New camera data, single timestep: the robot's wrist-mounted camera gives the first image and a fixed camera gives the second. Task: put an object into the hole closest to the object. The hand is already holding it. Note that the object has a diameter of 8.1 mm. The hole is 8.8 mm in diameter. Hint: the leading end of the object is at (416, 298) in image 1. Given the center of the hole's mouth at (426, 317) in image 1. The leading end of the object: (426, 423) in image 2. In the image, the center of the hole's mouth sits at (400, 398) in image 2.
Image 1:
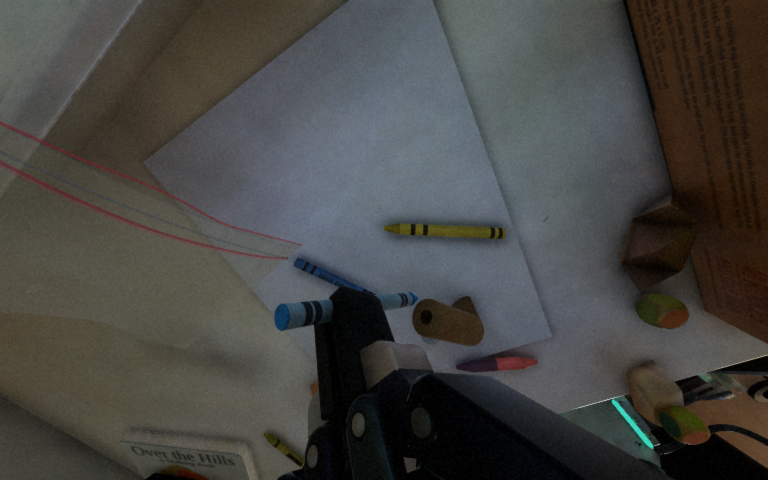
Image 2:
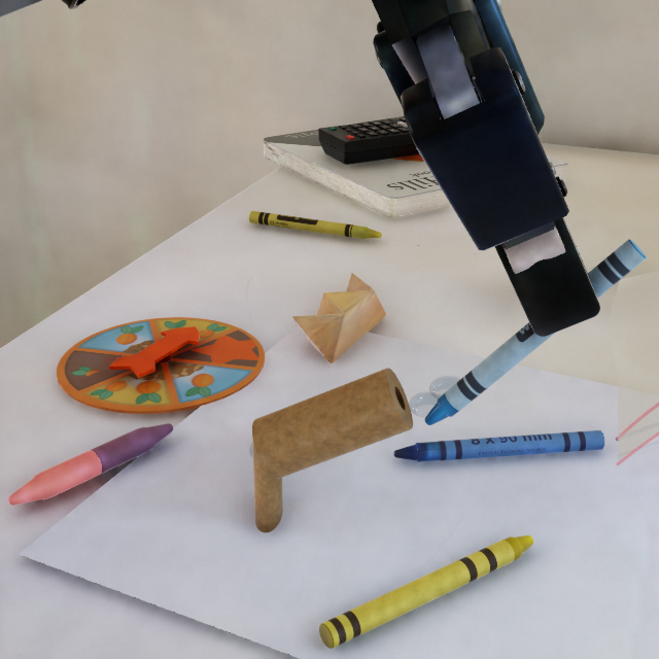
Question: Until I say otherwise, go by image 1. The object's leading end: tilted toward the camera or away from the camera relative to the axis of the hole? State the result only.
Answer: away
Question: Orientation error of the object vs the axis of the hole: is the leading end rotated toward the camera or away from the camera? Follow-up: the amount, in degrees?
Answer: away, 16°
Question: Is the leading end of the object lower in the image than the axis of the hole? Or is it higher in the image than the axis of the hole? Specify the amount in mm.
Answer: higher, 9.0 mm
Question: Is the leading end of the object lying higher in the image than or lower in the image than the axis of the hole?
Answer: higher
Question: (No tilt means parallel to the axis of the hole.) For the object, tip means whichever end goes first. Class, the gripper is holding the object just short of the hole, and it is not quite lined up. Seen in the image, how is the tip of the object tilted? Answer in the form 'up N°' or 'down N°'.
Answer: up 13°
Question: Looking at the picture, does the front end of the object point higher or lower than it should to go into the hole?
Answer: higher
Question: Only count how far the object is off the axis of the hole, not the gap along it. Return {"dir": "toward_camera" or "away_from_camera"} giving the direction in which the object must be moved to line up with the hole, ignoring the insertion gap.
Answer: {"dir": "toward_camera"}
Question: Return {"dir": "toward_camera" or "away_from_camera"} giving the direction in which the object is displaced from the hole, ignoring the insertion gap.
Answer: {"dir": "away_from_camera"}
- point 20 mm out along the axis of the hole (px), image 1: (404, 310)
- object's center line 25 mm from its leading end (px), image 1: (395, 301)
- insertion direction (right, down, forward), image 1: [0.72, 0.38, 0.58]
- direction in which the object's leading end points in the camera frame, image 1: [0.57, 0.14, 0.81]
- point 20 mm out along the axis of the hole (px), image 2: (454, 377)
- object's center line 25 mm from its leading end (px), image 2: (480, 378)
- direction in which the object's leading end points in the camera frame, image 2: [-0.69, 0.63, 0.36]
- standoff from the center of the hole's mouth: 4.8 mm
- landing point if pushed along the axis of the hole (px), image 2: (413, 427)
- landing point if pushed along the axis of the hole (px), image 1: (421, 299)
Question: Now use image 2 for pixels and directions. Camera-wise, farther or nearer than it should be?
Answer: Farther
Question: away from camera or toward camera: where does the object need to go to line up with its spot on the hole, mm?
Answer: toward camera, 3.4 mm
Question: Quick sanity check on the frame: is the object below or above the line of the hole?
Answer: Below
